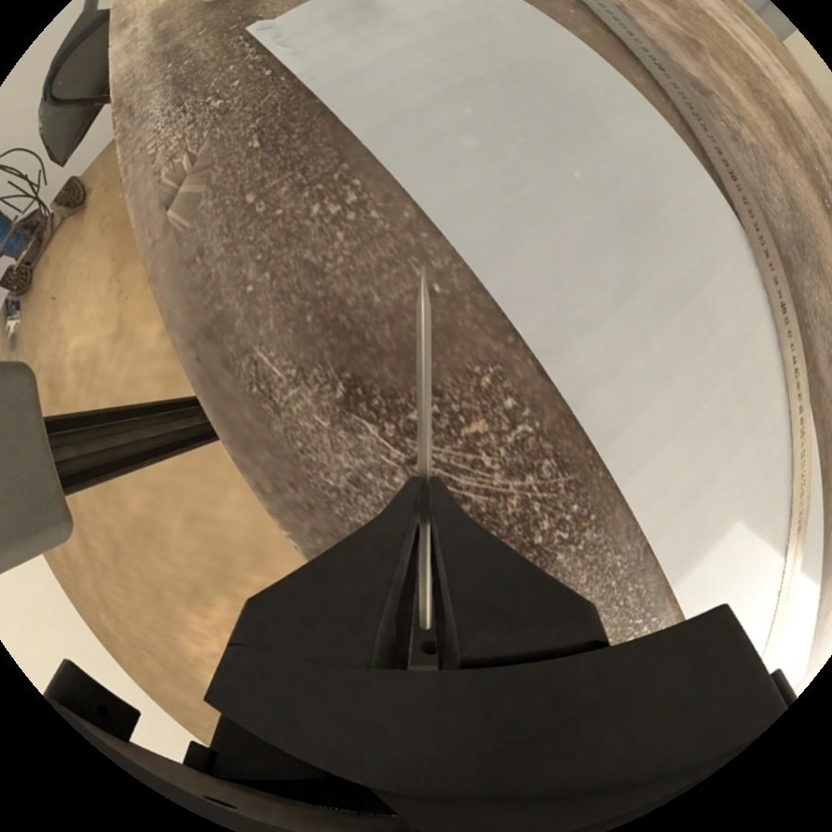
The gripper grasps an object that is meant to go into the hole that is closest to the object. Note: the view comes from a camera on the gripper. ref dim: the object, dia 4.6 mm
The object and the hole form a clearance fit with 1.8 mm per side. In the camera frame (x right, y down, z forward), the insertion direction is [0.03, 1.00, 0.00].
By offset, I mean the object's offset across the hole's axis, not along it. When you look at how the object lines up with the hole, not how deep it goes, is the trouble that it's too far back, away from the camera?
Yes

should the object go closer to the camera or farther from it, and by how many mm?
closer to the camera, 6.7 mm

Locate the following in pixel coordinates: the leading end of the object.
[425, 626]

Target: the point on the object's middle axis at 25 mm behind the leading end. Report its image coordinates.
[425, 579]

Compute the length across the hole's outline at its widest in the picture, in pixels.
21

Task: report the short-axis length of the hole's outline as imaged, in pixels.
14

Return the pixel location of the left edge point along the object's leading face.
[419, 626]

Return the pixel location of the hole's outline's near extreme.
[431, 654]

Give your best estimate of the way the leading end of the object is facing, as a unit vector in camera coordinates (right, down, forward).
[0.01, 1.00, 0.01]

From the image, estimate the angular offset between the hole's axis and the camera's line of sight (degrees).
43

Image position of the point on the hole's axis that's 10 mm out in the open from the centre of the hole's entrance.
[430, 630]

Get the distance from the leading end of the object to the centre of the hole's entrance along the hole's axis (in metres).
0.0060

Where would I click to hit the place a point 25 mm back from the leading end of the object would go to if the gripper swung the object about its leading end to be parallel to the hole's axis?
[424, 579]

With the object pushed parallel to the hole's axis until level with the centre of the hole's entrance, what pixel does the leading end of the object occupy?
[425, 636]
